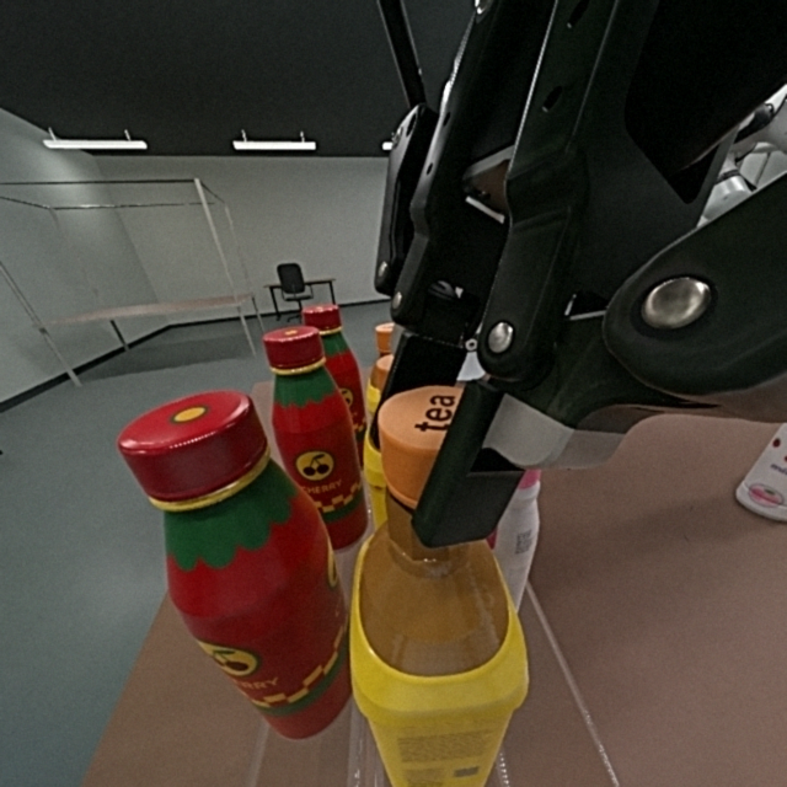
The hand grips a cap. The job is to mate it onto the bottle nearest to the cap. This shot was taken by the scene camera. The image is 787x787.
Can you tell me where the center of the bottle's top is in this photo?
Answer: (426,485)
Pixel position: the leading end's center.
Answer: (435,470)
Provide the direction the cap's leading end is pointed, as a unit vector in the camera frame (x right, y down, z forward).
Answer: [0.08, 0.88, 0.47]
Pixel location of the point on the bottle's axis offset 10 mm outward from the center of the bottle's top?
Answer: (426,458)
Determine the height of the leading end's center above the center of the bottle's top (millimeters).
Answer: 2.5 mm
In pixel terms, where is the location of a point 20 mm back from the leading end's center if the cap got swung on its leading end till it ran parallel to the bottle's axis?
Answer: (435,413)
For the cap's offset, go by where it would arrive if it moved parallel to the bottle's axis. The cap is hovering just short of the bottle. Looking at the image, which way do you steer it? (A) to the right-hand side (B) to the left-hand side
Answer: B
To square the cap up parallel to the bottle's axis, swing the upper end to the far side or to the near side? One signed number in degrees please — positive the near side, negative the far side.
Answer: -1
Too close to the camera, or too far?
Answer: Too far.
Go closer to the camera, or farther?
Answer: Closer.
